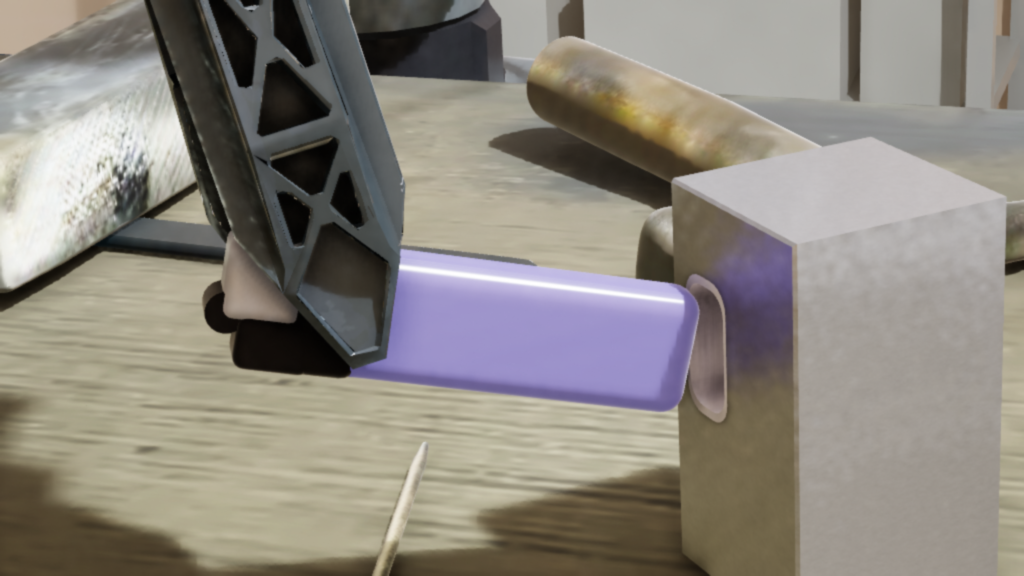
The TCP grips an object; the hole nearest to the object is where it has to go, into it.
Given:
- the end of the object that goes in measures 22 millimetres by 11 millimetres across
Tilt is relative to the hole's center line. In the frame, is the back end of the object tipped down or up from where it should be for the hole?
up
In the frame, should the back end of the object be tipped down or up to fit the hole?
down
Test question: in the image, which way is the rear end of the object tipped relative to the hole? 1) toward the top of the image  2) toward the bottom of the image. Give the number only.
1
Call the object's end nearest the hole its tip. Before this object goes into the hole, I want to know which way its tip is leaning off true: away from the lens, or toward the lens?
Toward the lens
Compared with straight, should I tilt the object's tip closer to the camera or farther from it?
Farther from the camera.
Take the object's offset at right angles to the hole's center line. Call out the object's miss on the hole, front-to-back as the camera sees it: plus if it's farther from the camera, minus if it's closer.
-0.8 mm
